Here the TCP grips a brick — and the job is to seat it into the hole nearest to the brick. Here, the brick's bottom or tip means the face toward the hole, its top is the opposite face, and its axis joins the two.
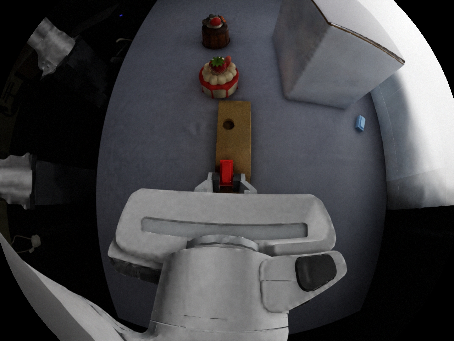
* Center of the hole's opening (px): (226, 173)
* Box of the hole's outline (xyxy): [219, 161, 233, 186]
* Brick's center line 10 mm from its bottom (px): (226, 172)
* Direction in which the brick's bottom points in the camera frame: [0.01, 0.20, 0.98]
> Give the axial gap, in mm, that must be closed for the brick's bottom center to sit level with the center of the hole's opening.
Hard to tell when looking along the axis: roughly 3 to 25 mm. A side view would help.
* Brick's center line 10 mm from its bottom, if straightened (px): (226, 173)
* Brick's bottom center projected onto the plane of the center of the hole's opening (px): (226, 174)
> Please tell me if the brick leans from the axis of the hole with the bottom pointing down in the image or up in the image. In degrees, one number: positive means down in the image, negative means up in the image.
5.8
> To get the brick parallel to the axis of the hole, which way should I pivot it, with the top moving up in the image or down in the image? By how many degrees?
Down, 5.8 degrees
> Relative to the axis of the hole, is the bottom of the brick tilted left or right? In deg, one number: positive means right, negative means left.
-0.1
